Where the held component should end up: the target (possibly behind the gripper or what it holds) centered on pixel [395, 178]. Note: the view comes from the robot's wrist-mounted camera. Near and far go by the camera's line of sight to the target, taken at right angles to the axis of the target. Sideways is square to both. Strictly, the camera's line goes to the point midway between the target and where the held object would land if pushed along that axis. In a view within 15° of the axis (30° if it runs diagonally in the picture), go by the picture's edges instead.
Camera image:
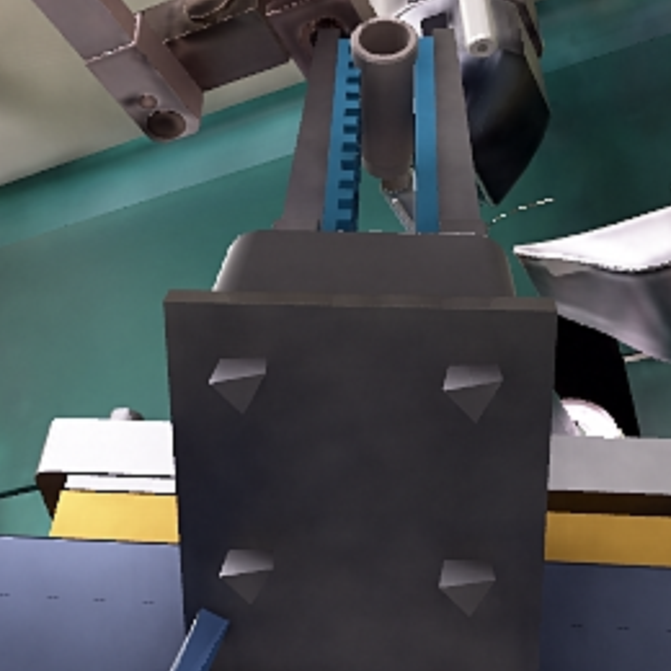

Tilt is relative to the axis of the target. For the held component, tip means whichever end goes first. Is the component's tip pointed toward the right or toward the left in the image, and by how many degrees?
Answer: Toward the left, 20°
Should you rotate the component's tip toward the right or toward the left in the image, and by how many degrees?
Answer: Toward the right, 20°
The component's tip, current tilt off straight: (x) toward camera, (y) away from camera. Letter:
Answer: y
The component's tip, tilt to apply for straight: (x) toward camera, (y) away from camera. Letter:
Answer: x
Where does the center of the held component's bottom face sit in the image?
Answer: [387, 160]
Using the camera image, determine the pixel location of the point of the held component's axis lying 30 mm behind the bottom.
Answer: [384, 39]
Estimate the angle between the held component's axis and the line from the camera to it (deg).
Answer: 40°
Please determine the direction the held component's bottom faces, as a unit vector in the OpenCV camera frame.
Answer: [0.08, 0.67, 0.74]
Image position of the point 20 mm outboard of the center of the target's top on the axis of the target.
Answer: [352, 110]
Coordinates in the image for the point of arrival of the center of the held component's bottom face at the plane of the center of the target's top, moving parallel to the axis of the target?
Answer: [396, 175]
